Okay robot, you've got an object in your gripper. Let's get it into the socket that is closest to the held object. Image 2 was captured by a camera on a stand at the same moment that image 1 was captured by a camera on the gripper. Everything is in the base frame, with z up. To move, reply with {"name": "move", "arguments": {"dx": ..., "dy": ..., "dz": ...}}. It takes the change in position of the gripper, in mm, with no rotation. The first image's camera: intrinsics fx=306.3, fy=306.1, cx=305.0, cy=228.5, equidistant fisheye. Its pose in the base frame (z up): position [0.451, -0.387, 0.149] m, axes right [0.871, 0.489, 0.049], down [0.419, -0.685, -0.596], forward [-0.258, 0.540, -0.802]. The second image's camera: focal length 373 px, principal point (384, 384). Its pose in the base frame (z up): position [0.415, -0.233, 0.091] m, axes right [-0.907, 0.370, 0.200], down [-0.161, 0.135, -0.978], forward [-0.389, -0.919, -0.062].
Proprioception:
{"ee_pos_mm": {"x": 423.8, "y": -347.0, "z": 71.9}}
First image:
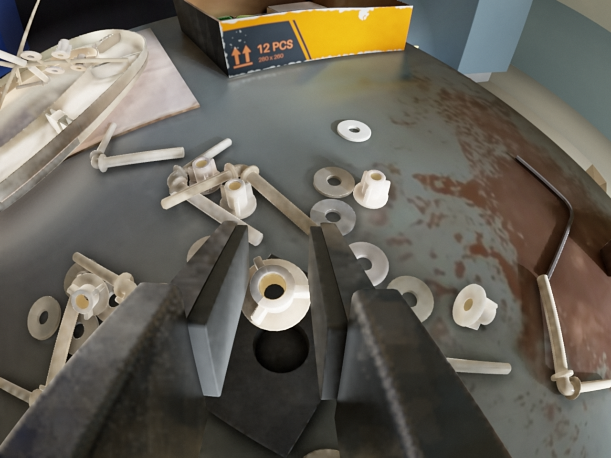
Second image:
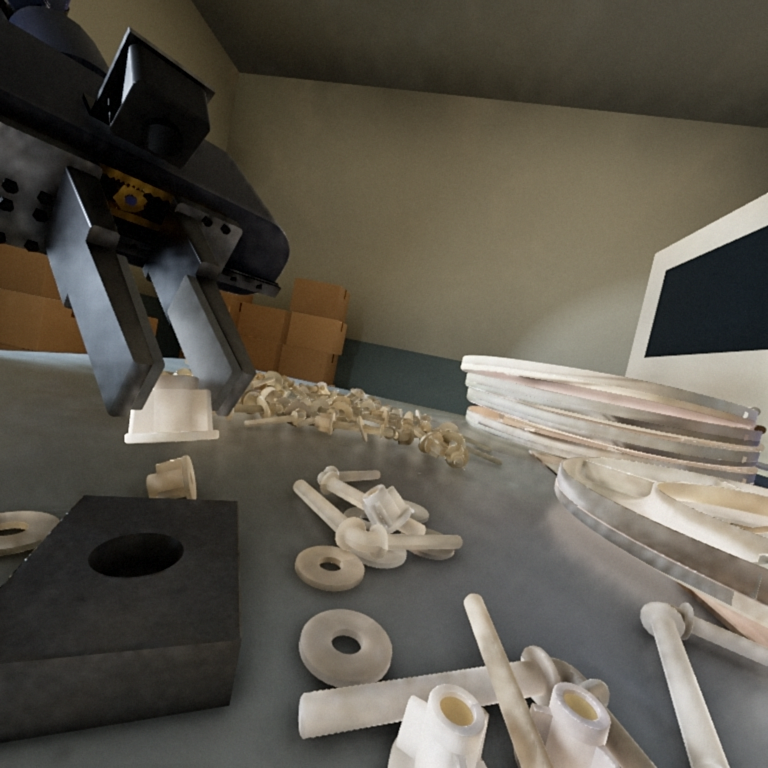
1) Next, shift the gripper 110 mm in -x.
{"name": "move", "arguments": {"dx": -110.0, "dy": 0.0, "dz": 0.0}}
